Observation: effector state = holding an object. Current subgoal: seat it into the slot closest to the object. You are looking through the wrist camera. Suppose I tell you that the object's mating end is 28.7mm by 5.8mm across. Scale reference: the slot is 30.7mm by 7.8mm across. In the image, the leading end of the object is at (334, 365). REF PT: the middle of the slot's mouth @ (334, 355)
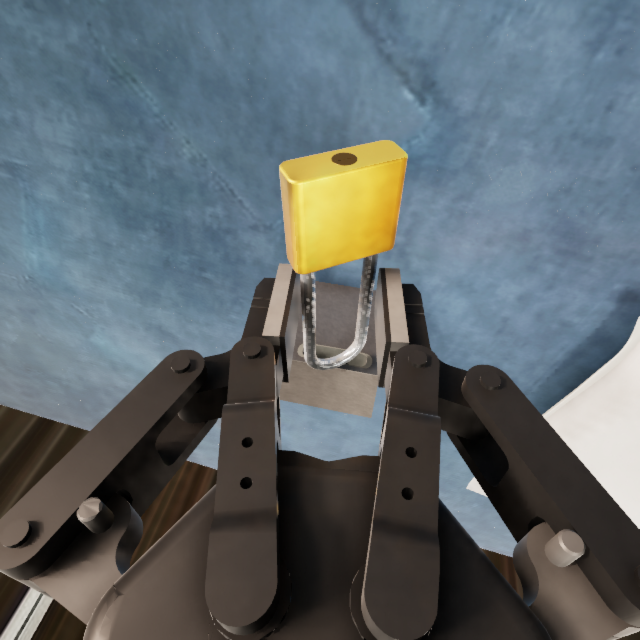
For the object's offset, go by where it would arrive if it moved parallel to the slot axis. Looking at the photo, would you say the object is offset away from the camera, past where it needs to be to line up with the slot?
No
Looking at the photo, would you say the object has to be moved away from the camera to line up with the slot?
Yes
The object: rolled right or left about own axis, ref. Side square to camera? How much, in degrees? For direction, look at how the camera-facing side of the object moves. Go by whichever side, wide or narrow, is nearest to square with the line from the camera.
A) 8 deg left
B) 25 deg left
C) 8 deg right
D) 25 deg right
D
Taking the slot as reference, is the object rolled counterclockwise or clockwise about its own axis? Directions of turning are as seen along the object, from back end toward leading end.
counterclockwise
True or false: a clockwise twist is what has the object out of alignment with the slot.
False
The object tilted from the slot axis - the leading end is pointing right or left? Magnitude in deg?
right, 1 deg
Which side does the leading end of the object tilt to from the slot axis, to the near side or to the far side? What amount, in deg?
far side, 1 deg
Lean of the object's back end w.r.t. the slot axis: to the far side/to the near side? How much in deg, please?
near side, 1 deg
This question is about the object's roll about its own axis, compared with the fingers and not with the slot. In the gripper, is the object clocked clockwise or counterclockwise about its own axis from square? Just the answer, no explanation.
counterclockwise
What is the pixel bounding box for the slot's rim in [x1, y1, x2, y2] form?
[302, 344, 366, 366]
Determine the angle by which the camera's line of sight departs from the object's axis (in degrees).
35 deg
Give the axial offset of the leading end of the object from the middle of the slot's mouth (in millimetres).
2.3 mm
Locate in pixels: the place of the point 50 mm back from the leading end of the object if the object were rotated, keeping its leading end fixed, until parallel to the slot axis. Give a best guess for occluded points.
(339, 284)
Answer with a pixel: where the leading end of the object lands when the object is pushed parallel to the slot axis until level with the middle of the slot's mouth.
(334, 368)
